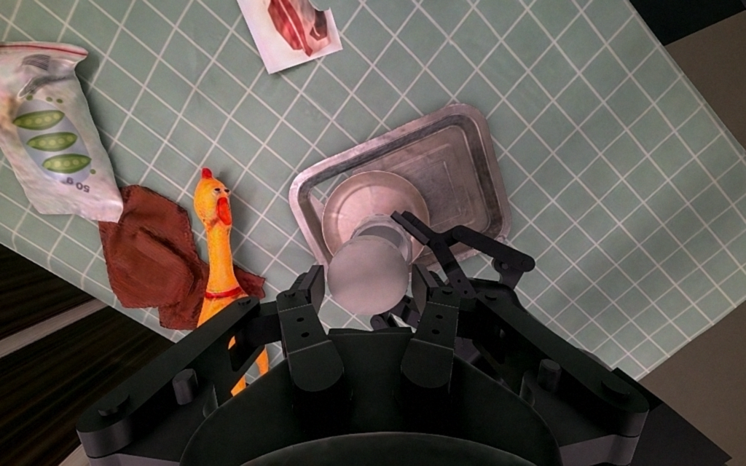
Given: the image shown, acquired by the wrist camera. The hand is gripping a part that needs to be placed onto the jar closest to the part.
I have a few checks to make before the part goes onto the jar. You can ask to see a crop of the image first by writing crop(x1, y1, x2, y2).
crop(290, 190, 430, 330)
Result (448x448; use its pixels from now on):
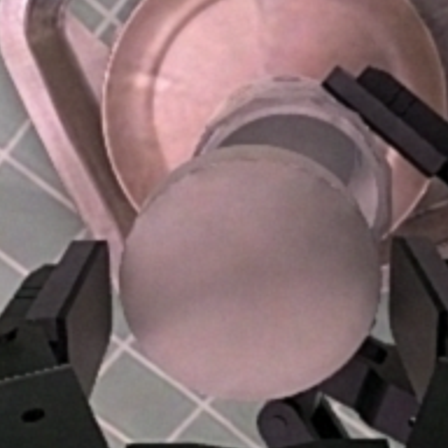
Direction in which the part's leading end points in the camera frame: [-0.03, -0.24, 0.97]

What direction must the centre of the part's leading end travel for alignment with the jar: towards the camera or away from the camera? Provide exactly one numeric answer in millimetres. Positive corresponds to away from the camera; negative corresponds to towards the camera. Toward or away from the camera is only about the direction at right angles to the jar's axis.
-9.4
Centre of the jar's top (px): (288, 201)

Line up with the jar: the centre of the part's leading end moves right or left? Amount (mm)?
Right, 7.5 mm

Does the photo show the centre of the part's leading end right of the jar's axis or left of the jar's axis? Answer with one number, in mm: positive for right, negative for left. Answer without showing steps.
-7.5
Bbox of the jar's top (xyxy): [192, 105, 385, 290]
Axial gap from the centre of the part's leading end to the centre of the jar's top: 15.6 mm
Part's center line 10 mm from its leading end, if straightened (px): (258, 287)
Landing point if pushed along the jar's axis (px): (258, 240)
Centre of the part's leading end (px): (258, 267)
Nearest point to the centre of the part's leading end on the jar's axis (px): (291, 224)
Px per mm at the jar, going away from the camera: 4.1
